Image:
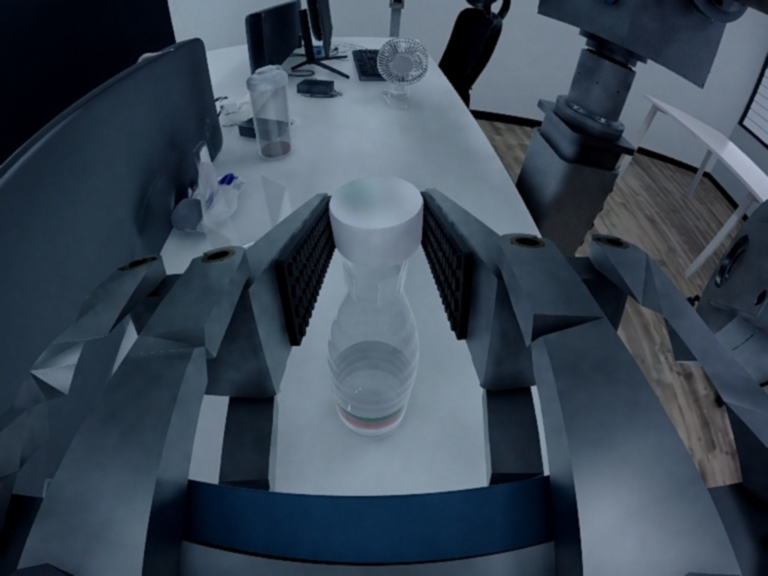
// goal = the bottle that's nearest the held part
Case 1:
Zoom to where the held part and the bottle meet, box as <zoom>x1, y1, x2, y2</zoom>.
<zoom>290, 170, 480, 360</zoom>
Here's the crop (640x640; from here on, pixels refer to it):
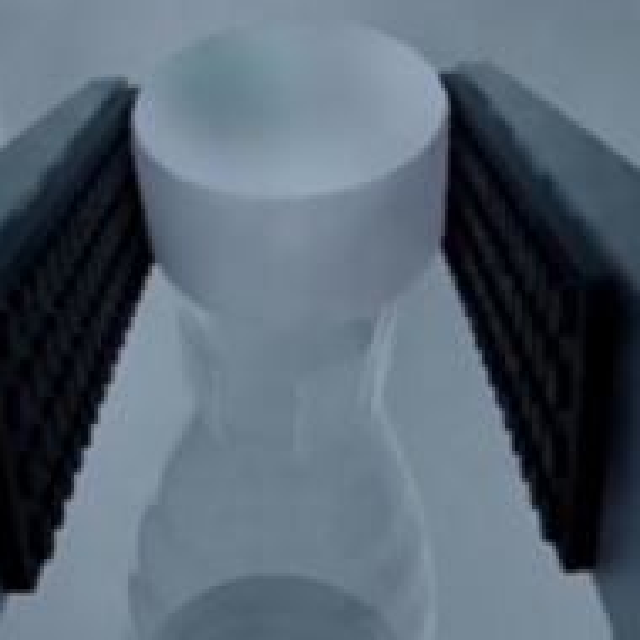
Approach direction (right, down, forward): [-0.05, 0.62, 0.78]
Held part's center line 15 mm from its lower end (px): [290, 125]

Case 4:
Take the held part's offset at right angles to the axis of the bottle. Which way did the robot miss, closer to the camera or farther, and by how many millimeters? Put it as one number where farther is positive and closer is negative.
-3.9 mm

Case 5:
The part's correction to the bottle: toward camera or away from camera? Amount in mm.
Away from camera, 3.9 mm.
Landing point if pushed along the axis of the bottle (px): [291, 326]

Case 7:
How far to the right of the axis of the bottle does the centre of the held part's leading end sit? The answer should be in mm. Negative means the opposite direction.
0.6
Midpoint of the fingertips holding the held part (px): [294, 161]
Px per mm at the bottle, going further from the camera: 5.8
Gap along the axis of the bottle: 16.1 mm

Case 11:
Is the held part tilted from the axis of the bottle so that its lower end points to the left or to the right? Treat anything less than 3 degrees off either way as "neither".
Right
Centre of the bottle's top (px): [287, 303]
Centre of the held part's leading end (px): [296, 231]
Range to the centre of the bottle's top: 14.4 cm
